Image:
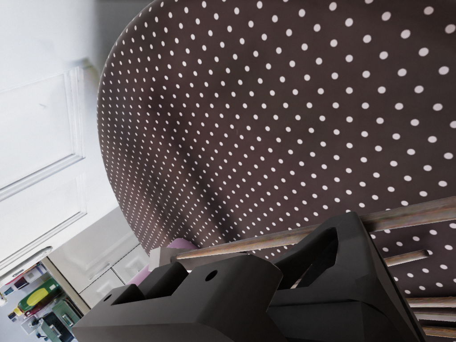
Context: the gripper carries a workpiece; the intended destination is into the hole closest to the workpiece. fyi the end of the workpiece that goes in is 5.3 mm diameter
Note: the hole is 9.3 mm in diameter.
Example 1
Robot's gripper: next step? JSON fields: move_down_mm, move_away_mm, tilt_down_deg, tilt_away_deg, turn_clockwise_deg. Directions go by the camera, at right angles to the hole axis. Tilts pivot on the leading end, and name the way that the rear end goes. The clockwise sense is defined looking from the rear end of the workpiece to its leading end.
{"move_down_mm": 2.4, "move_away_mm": -2.0, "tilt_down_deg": -1, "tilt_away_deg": -3, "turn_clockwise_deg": 0}
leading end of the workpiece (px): [177, 256]
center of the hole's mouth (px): [174, 259]
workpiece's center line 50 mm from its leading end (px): [204, 251]
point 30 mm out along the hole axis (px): [187, 257]
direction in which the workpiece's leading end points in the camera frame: [-0.58, 0.31, 0.76]
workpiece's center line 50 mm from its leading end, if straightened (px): [201, 251]
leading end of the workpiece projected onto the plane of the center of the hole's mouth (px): [176, 256]
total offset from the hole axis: 3 mm
